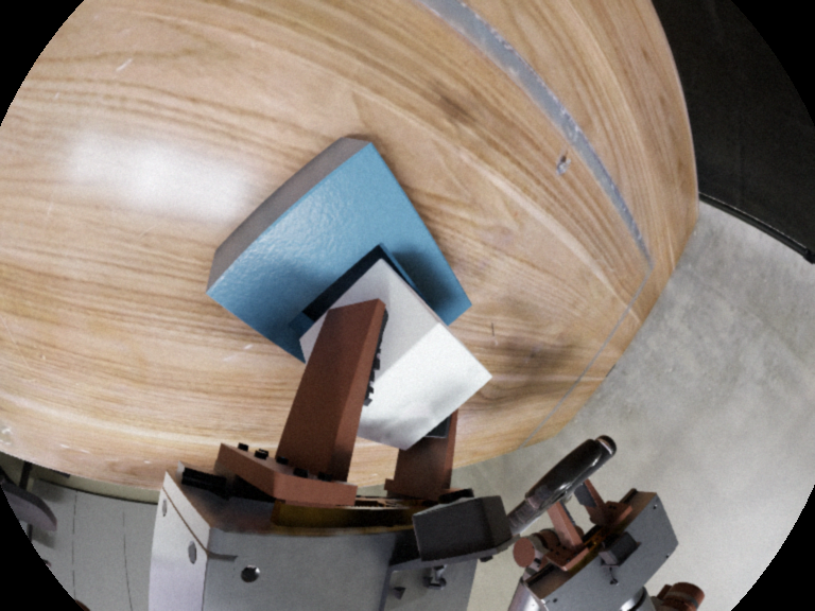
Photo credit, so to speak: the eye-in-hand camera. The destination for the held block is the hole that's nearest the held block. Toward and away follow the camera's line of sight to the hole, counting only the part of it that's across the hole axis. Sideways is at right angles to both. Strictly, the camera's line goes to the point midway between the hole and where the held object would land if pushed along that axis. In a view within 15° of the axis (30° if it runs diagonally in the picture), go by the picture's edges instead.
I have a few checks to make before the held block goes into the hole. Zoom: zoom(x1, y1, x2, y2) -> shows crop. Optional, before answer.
zoom(200, 180, 510, 490)
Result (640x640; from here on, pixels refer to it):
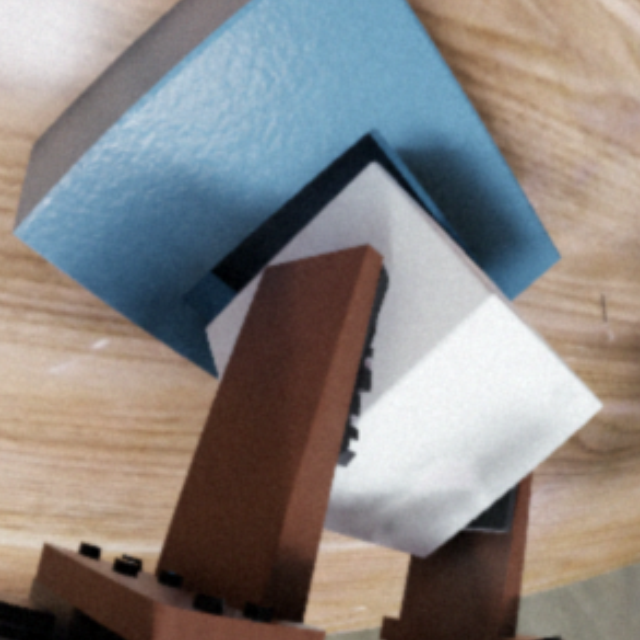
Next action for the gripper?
Roll the held block 4.5 deg clockwise, as seen from its tail end. Move the held block 4.3 mm nearer to the camera. Then guide it straight in.
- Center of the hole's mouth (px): [344, 282]
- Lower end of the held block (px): [356, 301]
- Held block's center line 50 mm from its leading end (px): [450, 452]
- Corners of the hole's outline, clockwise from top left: [179, 299], [375, 126], [483, 268], [323, 402]
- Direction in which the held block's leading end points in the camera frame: [-0.43, -0.52, 0.74]
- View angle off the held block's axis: 42.0 deg
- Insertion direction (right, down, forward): [-0.44, -0.53, 0.73]
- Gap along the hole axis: 3.3 mm
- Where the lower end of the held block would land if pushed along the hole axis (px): [352, 293]
